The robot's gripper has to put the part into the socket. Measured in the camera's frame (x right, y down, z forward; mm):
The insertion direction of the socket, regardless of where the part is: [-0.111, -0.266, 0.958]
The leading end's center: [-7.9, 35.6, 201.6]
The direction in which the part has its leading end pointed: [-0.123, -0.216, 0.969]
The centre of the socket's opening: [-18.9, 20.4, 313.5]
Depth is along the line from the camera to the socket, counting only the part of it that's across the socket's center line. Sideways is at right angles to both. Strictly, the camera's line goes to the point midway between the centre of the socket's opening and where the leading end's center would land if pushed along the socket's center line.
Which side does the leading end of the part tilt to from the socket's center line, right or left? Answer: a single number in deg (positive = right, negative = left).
-1
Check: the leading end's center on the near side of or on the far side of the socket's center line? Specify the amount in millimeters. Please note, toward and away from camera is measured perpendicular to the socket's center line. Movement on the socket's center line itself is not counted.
15.3 mm to the near side
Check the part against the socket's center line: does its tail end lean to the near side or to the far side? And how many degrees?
3 deg to the near side
